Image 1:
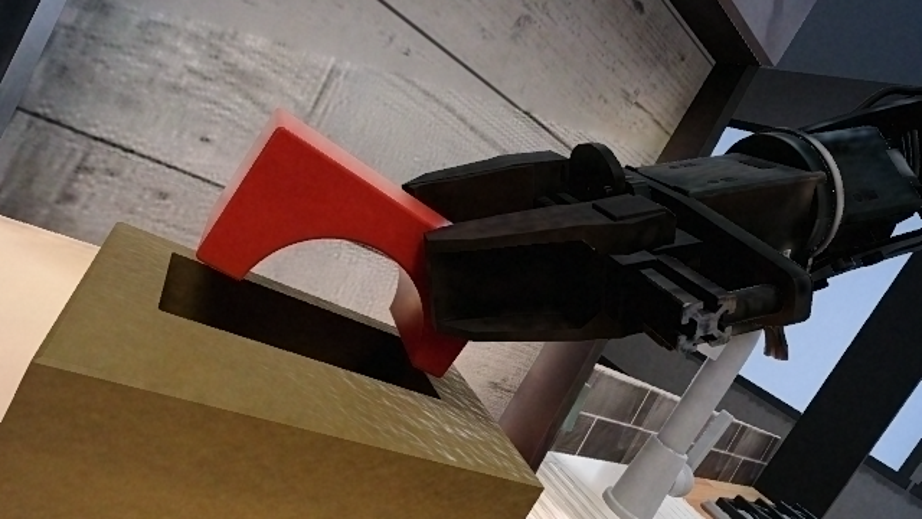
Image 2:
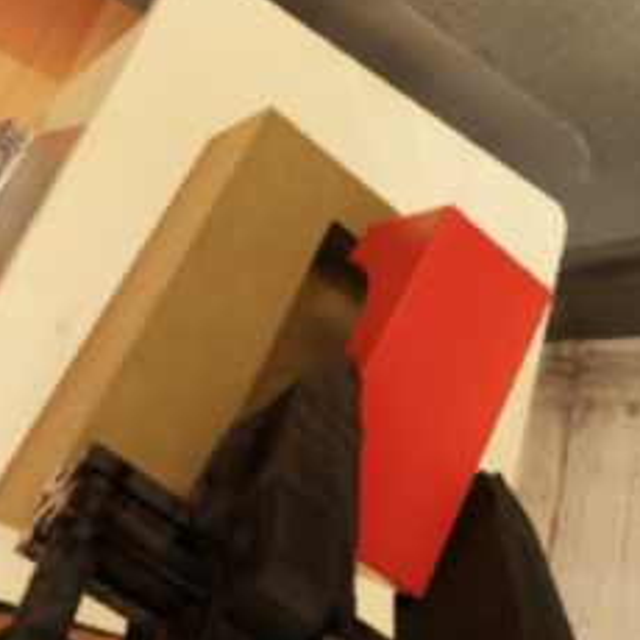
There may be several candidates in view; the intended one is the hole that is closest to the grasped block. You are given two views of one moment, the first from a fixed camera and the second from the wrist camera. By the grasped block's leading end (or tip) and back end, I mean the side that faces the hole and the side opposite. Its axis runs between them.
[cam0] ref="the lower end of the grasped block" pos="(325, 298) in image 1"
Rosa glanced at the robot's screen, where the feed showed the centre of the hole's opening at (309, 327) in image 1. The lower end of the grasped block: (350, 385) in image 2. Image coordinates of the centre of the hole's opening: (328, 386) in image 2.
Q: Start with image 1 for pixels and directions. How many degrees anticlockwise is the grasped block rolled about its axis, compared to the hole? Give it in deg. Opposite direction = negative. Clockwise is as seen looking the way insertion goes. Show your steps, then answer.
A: Across its leading end, its midline runs from (200, 234) to (425, 349)
Matched to the hole, that would run from (200, 236) to (424, 346)
So it's rolled about 3° clockwise
Final answer: -3

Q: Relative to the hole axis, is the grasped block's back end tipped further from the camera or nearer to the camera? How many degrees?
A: 2° nearer

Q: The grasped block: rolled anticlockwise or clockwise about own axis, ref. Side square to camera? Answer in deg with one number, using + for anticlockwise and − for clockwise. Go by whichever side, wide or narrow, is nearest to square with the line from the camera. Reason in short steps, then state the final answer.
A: Across its leading end, its midline runs from (200, 234) to (425, 349)
Square to the camera, that would run from (212, 223) to (430, 367)
So it's rolled about 19° anticlockwise
Final answer: 19

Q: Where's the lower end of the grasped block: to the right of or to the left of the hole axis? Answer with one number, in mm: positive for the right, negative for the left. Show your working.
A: Leading end at (325, 298), hole at (309, 327)
Gap along the axis ≈ 8.1 mm
Pushed straight in, it lands at (309, 327)
Its miss has a component of 0.8 px to the right
Scale that way ≈ 4.31 px/mm
Offset = 0.8 / 4.31 = 0.2 mm
Final answer: 0.2

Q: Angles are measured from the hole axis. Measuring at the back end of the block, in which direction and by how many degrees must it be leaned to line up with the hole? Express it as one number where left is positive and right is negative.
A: +6°

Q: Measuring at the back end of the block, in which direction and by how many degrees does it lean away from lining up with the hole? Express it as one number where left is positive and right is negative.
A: -6°

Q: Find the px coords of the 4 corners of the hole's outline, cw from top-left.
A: (172, 251), (402, 338), (442, 400), (157, 309)

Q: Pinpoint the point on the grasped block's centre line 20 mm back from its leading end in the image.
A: (374, 229)

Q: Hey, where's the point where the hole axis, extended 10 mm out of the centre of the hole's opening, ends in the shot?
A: (328, 291)

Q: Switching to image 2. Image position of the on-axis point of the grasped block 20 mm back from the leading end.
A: (405, 388)

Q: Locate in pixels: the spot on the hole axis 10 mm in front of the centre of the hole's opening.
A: (356, 385)

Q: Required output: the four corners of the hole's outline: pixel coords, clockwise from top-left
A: (332, 217), (432, 297), (323, 576), (194, 501)

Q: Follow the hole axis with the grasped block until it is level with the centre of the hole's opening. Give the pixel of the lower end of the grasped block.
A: (327, 386)
